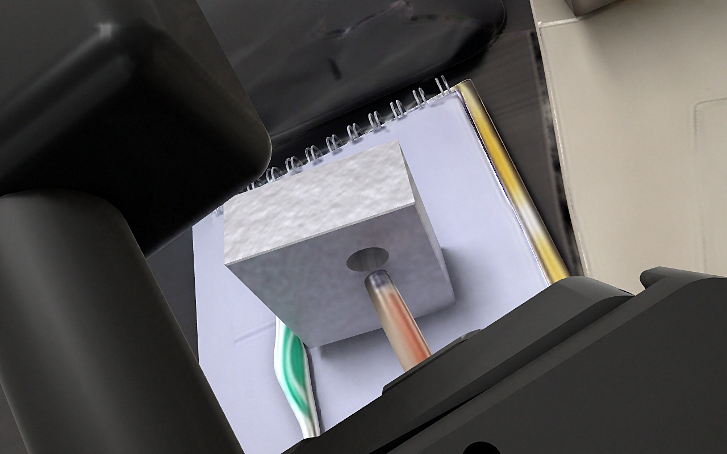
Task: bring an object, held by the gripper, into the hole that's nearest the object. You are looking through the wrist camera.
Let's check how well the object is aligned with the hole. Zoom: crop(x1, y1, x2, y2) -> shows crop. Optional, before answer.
crop(290, 200, 450, 360)
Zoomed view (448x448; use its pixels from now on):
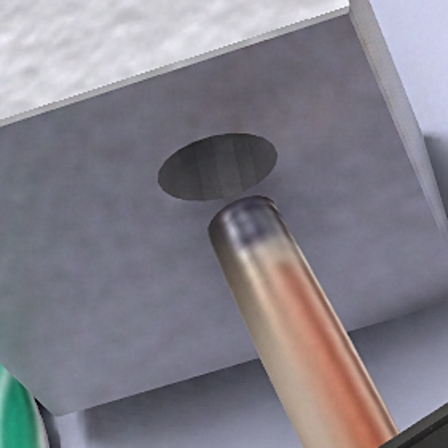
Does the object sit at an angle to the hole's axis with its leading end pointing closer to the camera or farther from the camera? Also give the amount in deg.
7.5 degrees farther
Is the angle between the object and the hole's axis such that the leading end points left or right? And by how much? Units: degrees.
12.3 degrees left
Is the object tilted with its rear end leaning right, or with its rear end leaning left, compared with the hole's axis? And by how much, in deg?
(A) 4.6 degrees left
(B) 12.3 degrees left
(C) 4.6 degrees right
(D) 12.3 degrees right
D
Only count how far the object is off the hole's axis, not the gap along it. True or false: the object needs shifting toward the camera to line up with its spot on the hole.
True
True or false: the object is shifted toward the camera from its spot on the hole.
False
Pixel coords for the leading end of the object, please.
[241, 221]
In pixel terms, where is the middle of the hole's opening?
[217, 168]
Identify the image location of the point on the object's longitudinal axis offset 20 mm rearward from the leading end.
[303, 343]
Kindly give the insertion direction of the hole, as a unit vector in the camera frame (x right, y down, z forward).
[-0.15, -0.78, 0.60]
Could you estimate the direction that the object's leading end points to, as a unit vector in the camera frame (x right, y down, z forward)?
[-0.34, -0.64, 0.69]
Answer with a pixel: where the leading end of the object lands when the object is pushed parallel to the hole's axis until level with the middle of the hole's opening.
[237, 200]
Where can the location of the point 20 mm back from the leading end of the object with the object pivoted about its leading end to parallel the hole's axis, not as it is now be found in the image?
[270, 365]
